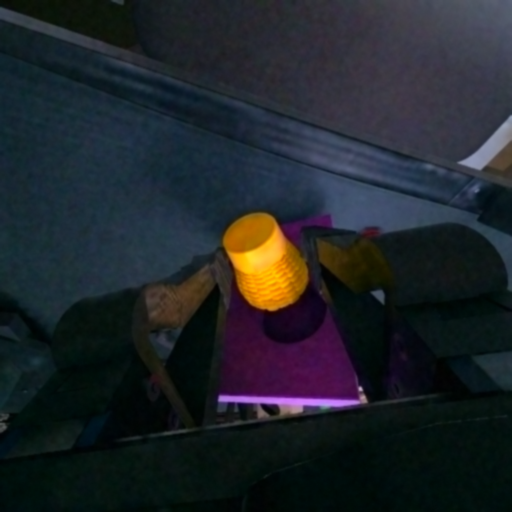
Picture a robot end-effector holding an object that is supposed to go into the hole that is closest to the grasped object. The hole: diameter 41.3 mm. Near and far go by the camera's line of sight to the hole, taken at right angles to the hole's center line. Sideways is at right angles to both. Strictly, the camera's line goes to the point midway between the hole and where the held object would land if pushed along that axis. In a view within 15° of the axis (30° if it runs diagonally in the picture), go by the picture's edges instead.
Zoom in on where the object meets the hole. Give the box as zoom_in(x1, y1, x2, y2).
zoom_in(210, 180, 400, 370)
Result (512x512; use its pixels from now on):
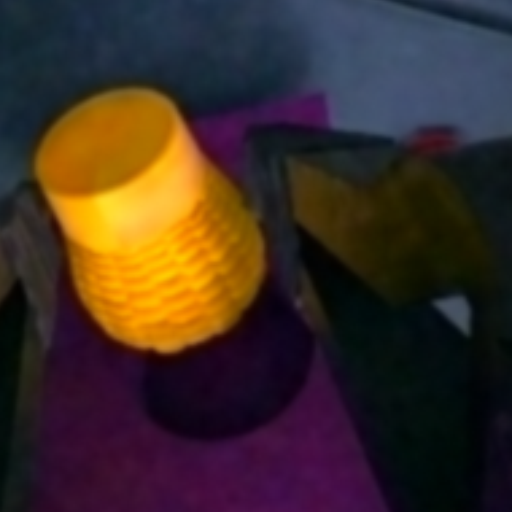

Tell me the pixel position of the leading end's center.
(175,272)

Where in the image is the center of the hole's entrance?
(214,343)

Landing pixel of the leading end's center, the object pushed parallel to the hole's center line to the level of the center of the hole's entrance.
(194,306)

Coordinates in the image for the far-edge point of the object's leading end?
(144,215)

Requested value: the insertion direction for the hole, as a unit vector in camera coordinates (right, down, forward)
[0.36, 0.62, 0.69]

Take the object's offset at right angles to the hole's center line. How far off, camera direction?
11 mm too far from the camera.

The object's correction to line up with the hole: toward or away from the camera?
Toward

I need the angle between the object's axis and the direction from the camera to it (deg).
40 degrees

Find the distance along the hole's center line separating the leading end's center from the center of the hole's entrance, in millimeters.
14 mm
